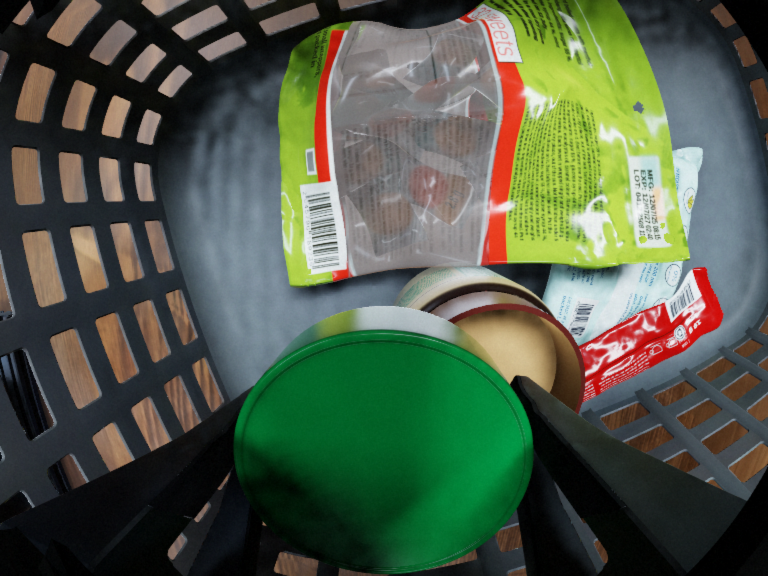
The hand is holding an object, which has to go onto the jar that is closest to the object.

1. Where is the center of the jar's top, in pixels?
[496, 401]
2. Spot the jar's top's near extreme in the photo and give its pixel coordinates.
[475, 306]
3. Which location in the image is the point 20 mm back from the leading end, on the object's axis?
[382, 477]
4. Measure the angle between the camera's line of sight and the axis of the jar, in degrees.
31 deg
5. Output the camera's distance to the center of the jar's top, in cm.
11.5 cm
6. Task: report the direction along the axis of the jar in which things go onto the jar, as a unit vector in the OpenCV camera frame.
[0.02, -0.17, 0.99]
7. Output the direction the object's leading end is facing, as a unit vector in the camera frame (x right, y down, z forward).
[0.03, -0.14, 0.99]
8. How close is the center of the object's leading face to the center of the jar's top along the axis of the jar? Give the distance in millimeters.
13.6 mm
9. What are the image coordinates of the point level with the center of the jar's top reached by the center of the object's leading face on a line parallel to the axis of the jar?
[385, 407]
